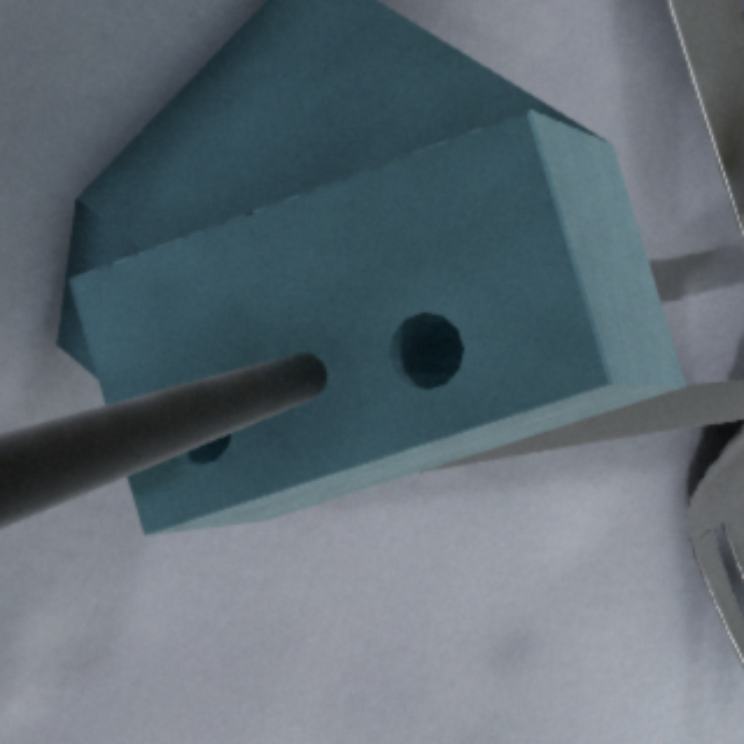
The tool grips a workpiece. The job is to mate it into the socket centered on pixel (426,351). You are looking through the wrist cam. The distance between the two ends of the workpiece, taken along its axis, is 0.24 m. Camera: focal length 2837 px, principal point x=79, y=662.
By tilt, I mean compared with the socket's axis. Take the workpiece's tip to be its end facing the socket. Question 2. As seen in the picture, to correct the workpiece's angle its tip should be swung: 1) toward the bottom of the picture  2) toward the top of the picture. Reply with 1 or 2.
1
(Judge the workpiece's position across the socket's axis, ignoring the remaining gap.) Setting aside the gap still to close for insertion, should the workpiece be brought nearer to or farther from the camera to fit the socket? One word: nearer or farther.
nearer
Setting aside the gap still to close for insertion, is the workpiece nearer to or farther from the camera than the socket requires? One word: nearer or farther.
farther
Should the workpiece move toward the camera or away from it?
toward
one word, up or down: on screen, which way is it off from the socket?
down
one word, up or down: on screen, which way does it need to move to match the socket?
up
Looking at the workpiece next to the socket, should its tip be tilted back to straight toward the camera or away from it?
Its tip should be tilted back toward the camera.
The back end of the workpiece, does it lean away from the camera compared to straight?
No
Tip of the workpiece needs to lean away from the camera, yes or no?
No
